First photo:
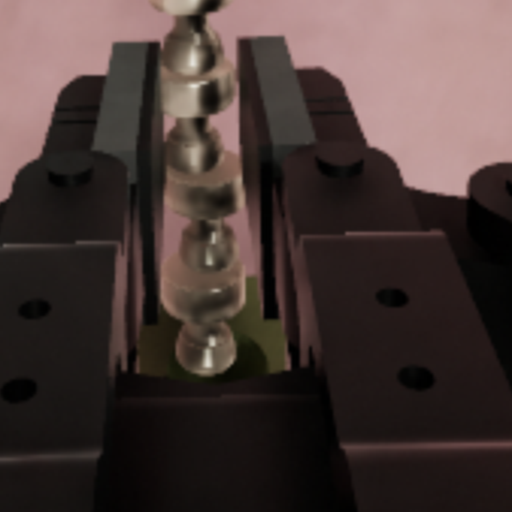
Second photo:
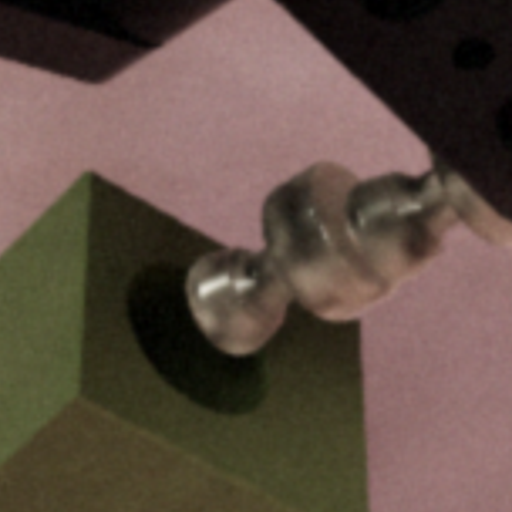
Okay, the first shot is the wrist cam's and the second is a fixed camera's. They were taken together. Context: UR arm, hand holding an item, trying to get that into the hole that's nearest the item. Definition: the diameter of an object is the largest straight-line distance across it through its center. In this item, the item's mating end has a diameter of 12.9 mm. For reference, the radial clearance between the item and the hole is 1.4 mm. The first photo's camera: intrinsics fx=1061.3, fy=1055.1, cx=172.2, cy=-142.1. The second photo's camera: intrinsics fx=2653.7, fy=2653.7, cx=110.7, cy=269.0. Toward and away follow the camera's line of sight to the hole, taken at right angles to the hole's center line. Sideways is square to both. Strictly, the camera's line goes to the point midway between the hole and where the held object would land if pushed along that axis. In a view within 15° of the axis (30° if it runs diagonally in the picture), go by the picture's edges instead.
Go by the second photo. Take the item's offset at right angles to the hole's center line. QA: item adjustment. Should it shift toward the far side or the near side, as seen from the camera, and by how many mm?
Near side, 2 mm
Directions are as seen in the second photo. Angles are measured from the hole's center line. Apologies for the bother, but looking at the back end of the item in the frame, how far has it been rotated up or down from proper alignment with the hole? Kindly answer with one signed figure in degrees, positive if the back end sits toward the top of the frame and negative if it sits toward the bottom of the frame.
-10°
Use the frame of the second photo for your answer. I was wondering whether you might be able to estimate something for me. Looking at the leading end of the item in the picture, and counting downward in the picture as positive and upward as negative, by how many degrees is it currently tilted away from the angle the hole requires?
-10°
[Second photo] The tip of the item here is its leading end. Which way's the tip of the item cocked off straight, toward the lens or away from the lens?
Toward
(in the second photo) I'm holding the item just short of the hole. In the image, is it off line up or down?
up
